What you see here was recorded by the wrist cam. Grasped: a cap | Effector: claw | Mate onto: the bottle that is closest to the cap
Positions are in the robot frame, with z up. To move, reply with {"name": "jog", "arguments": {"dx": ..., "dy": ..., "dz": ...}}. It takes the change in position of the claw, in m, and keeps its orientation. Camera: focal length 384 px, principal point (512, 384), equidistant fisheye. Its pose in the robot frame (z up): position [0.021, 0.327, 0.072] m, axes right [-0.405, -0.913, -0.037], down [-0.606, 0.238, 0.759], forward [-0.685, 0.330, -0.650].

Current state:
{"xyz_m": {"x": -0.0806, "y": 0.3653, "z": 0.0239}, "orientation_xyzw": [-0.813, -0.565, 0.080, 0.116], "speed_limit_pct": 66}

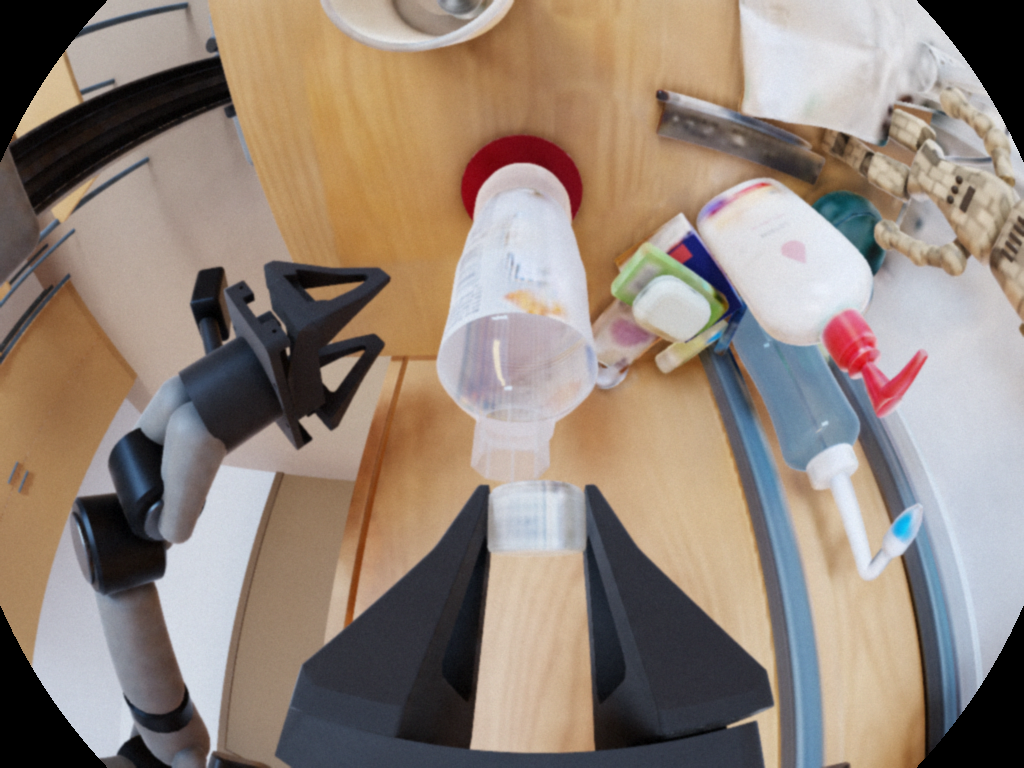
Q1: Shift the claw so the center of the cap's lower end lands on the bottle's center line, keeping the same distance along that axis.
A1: {"name": "jog", "arguments": {"dx": 0.0063, "dy": 0.0064, "dz": 0.0000}}
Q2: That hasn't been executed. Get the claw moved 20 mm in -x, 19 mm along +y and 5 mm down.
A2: {"name": "jog", "arguments": {"dx": -0.0200, "dy": 0.0190, "dz": -0.0050}}
